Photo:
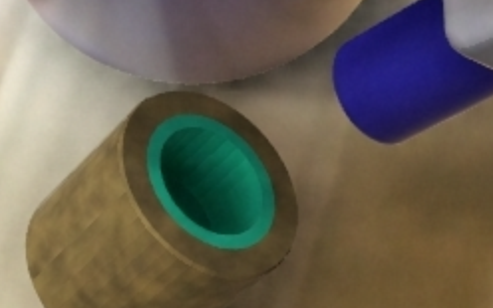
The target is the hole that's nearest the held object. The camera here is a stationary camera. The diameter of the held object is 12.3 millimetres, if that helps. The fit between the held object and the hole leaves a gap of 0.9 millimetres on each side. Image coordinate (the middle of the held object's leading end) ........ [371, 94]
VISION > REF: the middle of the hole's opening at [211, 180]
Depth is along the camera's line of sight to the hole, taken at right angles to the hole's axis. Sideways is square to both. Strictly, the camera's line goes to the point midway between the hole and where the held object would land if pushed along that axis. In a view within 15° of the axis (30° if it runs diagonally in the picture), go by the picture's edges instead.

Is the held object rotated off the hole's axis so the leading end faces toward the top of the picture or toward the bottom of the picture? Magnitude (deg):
Up, 10°
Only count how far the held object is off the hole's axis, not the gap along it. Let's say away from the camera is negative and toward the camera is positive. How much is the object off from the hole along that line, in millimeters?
-2.8 mm
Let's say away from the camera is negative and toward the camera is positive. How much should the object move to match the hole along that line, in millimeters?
+2.8 mm
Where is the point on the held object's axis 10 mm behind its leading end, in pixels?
[438, 57]
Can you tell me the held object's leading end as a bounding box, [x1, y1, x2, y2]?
[329, 42, 411, 147]
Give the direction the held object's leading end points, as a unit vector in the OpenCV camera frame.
[-0.60, 0.47, 0.65]
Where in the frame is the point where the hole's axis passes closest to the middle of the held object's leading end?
[330, 73]
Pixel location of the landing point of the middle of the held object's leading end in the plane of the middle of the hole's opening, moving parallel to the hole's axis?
[249, 198]
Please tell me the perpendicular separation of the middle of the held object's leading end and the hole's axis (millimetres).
5.3 mm
